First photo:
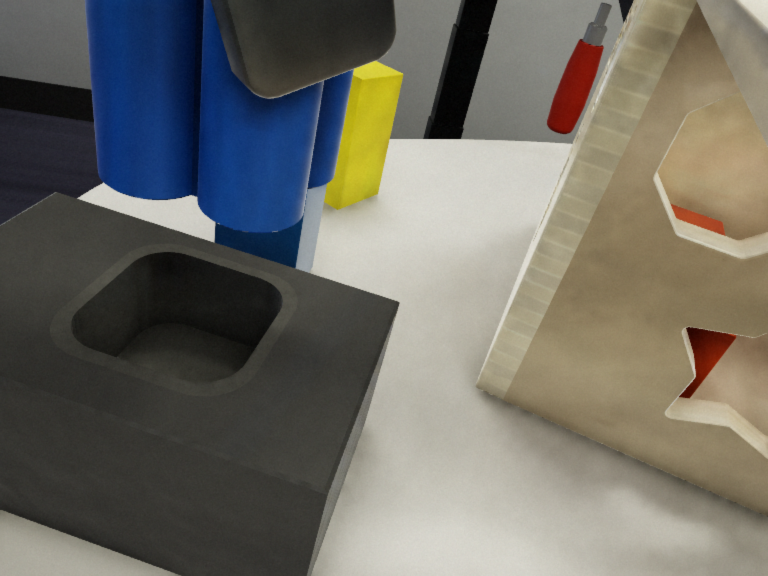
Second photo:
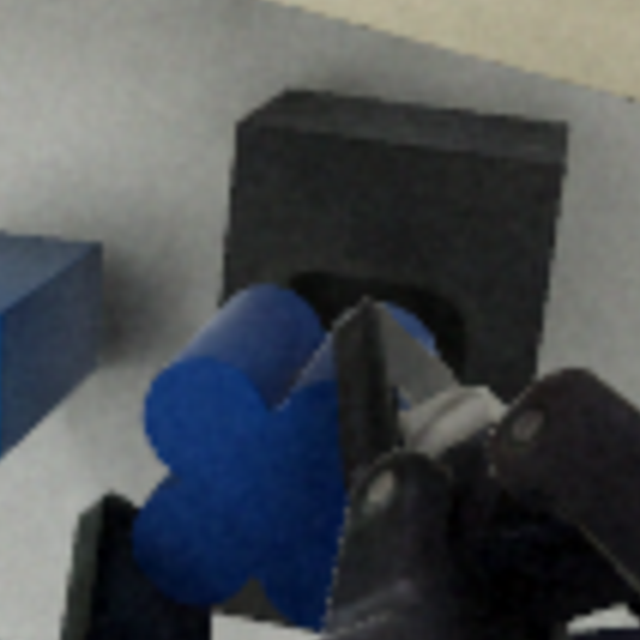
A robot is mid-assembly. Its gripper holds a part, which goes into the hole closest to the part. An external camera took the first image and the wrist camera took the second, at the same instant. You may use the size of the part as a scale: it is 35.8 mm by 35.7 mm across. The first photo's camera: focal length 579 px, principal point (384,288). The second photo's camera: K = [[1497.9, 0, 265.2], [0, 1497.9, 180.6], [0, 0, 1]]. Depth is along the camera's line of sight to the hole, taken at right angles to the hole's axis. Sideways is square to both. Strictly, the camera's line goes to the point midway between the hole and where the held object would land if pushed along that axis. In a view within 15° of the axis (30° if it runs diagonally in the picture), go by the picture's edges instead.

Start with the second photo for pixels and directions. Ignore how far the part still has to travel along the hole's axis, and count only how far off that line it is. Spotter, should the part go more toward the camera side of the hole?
No
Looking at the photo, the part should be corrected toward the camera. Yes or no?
No
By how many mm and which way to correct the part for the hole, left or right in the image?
4 mm right
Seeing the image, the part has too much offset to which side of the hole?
The left
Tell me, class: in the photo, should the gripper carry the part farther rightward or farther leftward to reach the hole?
It should carry it farther rightward.
